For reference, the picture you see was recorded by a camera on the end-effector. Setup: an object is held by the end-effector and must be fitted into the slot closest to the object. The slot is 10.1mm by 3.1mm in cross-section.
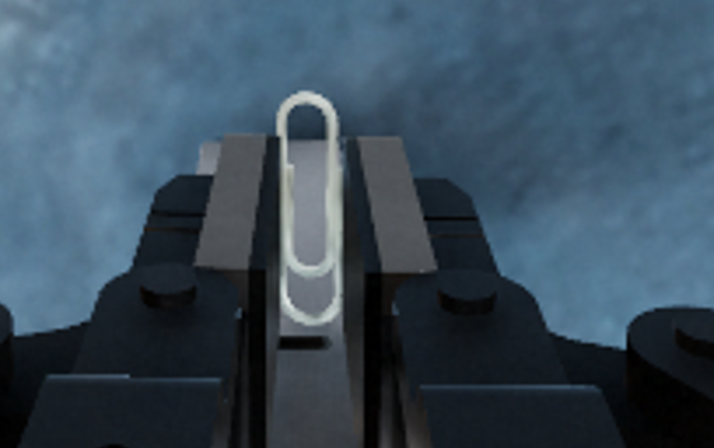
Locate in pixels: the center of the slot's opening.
(282, 343)
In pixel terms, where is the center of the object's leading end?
(310, 323)
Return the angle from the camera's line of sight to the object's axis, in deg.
63
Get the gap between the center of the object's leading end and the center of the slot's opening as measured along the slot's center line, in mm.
2.4
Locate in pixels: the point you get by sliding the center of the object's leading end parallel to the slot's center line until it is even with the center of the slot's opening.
(310, 342)
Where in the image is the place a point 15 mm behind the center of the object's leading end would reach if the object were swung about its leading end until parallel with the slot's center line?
(309, 202)
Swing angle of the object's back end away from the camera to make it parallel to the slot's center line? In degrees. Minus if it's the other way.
1
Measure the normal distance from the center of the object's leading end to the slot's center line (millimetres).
3.3
